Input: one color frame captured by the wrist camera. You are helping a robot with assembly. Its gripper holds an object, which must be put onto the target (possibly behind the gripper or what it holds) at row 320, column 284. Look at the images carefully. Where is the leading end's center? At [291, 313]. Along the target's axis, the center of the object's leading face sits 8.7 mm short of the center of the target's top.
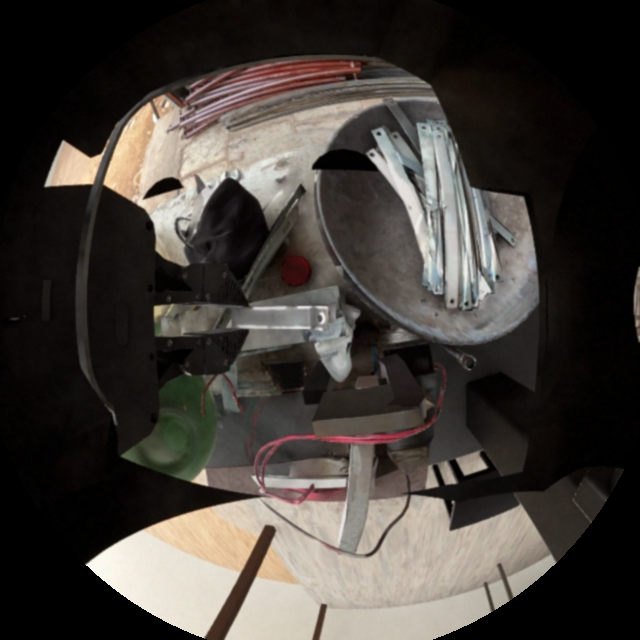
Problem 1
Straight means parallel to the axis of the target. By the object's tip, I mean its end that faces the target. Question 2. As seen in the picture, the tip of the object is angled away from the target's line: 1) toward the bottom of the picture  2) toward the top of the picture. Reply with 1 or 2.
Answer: 2
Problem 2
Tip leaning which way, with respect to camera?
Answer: Away from the camera.
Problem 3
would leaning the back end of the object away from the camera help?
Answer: yes
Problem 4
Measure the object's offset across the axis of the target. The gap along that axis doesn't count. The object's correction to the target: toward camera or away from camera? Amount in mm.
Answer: Away from camera, 12 mm.
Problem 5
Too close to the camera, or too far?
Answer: Too close.
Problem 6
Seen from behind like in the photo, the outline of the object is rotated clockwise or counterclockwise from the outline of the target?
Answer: clockwise
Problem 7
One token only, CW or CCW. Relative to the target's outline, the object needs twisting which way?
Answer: CCW
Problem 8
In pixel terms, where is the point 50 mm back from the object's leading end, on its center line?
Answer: [282, 317]
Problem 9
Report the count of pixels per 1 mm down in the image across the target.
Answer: 0.9
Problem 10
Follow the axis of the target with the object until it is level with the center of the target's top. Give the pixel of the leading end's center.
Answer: [293, 313]
